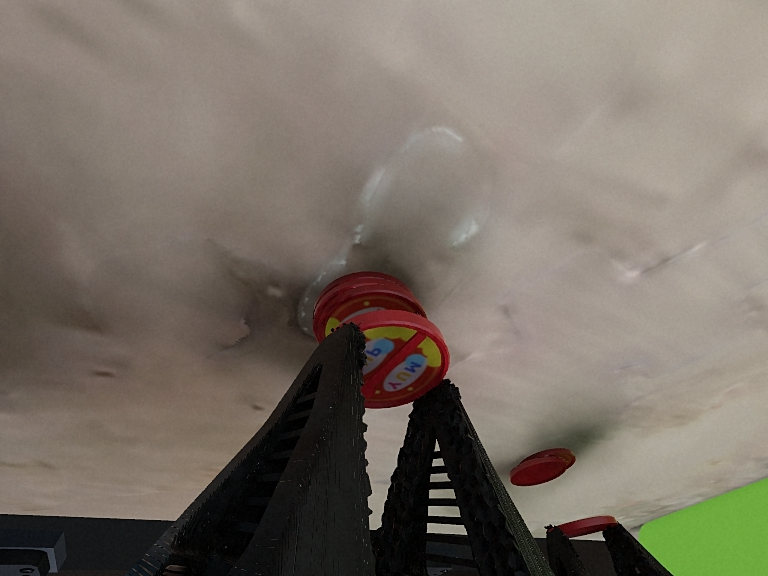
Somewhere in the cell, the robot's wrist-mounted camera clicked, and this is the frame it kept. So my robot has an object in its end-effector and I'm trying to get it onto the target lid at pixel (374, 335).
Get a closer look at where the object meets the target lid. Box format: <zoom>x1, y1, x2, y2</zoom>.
<zoom>260, 220, 520, 480</zoom>
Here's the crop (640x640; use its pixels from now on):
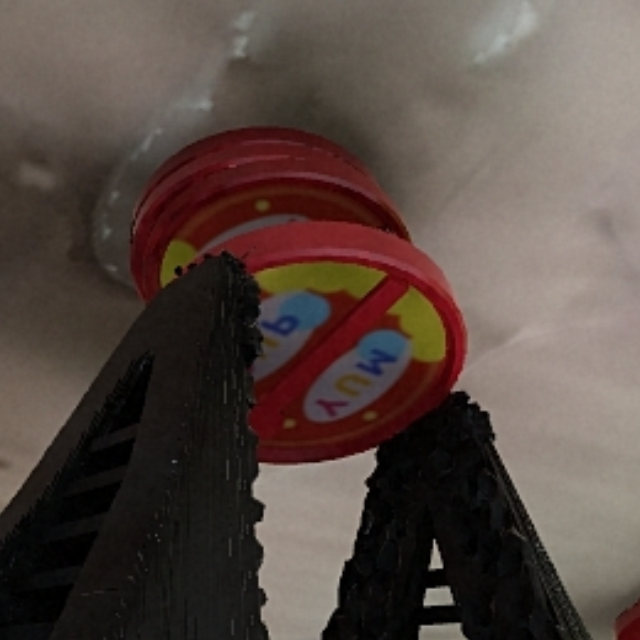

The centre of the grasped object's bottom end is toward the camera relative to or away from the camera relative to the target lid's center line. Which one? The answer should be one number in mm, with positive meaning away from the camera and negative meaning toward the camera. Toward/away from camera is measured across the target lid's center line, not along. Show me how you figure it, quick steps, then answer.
Leading end at [304, 340], target lid at [281, 283]
Gap along the axis ≈ 17.2 mm
Pushed straight on, it lands at [295, 266]
Its miss has a component of 15.5 px toward the camera
Scale that way ≈ 3.94 px/mm
Offset = 15.5 / 3.94 = 3.9 mm
=> -3.9

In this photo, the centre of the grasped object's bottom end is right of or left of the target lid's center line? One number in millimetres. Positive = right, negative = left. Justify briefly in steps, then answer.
Leading end at [304, 340], target lid at [281, 283]
Gap along the axis ≈ 17.2 mm
Pushed straight on, it lands at [295, 266]
Its miss has a component of 16.3 px right
Scale that way ≈ 5.51 px/mm
Offset = 16.3 / 5.51 = 3.0 mm
=> 3.0

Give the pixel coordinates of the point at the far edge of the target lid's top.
[291, 370]

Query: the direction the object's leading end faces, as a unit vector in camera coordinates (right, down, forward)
[-0.10, -0.58, 0.81]

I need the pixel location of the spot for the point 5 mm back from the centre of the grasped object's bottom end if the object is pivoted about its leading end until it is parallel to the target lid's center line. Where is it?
[307, 365]

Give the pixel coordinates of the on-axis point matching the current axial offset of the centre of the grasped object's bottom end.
[288, 358]
